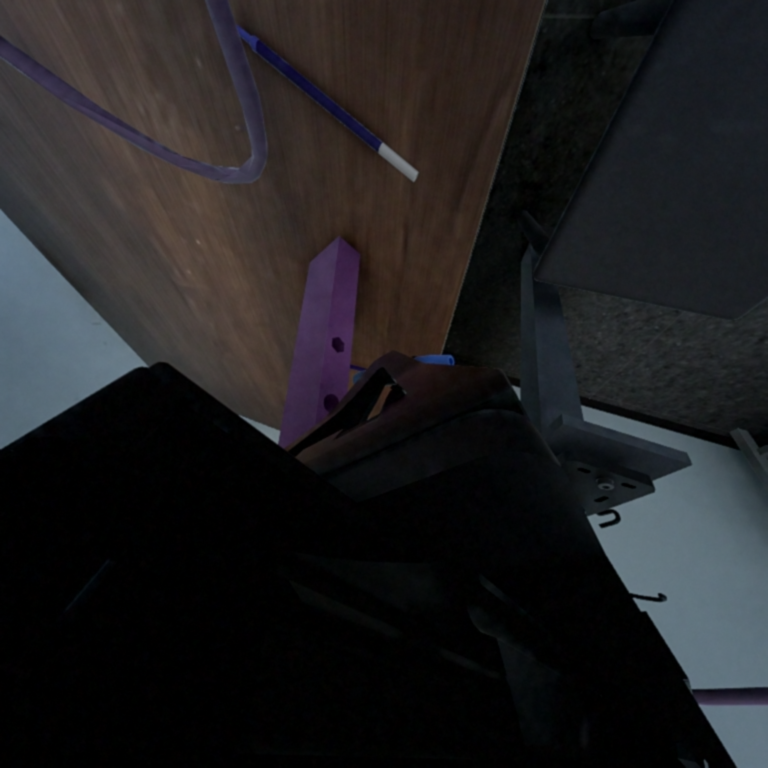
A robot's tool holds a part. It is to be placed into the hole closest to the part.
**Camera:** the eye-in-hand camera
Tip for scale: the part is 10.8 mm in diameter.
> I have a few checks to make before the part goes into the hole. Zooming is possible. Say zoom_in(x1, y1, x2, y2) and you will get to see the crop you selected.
zoom_in(290, 360, 390, 460)
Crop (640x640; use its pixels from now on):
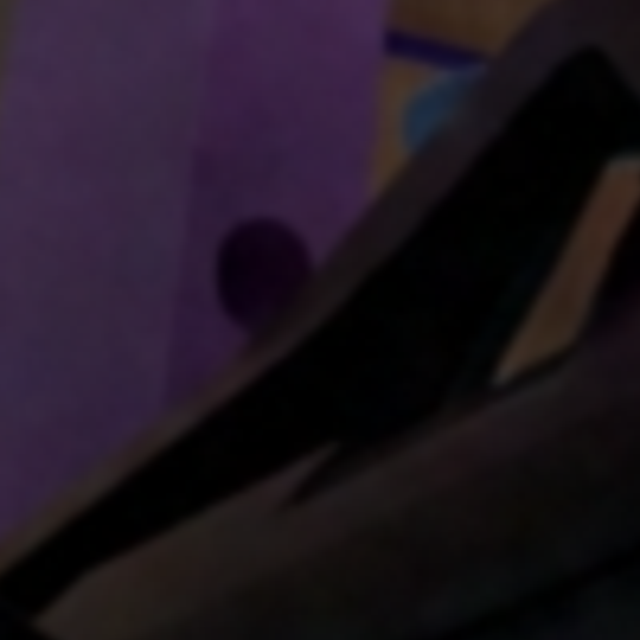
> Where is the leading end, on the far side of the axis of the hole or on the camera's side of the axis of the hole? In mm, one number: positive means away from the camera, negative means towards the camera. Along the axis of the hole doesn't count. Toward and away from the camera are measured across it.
-2.8
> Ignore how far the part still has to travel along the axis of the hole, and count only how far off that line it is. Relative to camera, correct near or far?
Far
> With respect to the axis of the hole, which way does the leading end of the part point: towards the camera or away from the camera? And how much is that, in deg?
Away, 6°
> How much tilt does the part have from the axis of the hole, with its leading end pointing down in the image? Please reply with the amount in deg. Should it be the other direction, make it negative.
-3
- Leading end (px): [443, 131]
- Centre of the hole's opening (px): [267, 277]
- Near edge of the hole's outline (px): [217, 292]
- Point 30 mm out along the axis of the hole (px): [489, 223]
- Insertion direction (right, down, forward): [-0.75, 0.20, 0.64]
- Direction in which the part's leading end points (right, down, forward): [-0.69, 0.12, 0.71]
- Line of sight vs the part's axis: 39°
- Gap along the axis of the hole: 30.4 mm
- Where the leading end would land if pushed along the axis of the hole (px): [220, 199]
